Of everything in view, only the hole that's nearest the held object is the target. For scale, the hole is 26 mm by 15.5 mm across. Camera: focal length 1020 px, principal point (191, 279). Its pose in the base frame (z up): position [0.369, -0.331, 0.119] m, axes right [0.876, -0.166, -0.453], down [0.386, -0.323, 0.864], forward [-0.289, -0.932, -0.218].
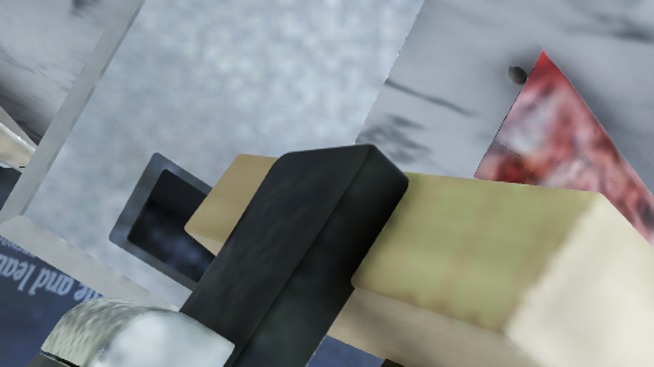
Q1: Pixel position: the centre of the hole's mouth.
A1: (202, 239)
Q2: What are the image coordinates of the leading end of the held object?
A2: (268, 239)
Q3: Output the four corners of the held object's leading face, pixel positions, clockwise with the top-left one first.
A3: (238, 151), (349, 249), (296, 322), (181, 228)
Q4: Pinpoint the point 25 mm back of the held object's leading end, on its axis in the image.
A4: (348, 262)
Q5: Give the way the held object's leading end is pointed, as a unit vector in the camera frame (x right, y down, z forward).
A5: [-0.35, -0.16, 0.92]
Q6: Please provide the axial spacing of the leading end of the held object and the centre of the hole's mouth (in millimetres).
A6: 34
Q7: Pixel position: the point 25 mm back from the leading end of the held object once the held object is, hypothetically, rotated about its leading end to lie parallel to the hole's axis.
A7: (350, 224)
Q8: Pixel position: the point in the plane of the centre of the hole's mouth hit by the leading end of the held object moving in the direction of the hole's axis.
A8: (187, 253)
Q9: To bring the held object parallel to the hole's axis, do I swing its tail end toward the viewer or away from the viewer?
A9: away
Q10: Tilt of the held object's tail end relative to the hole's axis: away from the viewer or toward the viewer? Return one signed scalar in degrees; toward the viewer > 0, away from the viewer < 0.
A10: 3
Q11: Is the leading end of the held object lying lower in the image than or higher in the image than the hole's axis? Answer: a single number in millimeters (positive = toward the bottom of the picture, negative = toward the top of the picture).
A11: 2
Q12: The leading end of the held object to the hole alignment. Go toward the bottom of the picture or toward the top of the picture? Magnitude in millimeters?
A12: 2 mm up
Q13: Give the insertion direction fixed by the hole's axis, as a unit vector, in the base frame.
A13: [-0.57, -0.82, 0.00]
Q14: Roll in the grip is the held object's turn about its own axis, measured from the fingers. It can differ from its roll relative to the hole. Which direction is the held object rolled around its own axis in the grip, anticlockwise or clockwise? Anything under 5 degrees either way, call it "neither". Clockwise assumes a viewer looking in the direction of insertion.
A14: neither
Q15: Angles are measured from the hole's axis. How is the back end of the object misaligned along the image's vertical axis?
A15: Tilted down
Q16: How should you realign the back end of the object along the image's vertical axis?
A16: Tilt it up
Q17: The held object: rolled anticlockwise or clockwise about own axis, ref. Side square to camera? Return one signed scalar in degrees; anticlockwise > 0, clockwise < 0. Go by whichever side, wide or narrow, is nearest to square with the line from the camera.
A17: -22
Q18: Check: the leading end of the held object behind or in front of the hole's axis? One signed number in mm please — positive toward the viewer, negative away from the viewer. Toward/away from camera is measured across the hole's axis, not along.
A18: 4
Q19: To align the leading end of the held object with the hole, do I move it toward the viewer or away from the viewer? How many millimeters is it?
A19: 4 mm away
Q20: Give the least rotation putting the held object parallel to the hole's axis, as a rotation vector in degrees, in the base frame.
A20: [-8, 6, 5]
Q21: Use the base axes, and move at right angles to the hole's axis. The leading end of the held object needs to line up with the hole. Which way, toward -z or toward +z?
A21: -z
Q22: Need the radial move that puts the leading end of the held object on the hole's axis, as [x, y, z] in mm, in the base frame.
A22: [1.0, -0.7, -3.9]
